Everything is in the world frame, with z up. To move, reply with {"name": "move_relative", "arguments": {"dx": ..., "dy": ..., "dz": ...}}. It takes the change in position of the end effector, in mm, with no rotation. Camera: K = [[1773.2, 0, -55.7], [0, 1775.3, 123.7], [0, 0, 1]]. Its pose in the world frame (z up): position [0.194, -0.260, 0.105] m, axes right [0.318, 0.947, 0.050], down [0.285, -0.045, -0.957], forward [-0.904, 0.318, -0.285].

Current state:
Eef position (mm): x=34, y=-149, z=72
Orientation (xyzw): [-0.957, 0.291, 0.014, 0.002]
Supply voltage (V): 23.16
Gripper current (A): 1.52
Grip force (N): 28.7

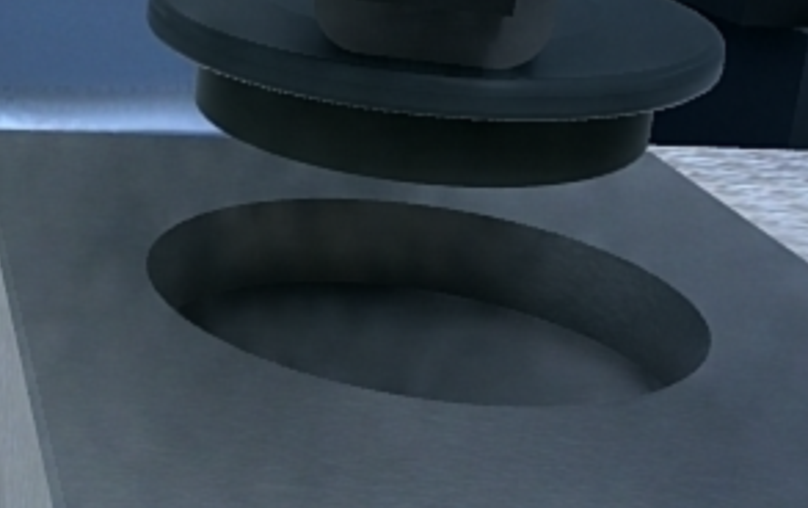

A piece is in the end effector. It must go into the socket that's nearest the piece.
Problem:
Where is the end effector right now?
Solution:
x=34, y=-149, z=72
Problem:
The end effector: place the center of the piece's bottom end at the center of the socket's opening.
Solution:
{"name": "move_relative", "arguments": {"dx": 0, "dy": 4, "dz": -21}}
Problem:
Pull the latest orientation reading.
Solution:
[-0.957, 0.291, 0.014, 0.002]
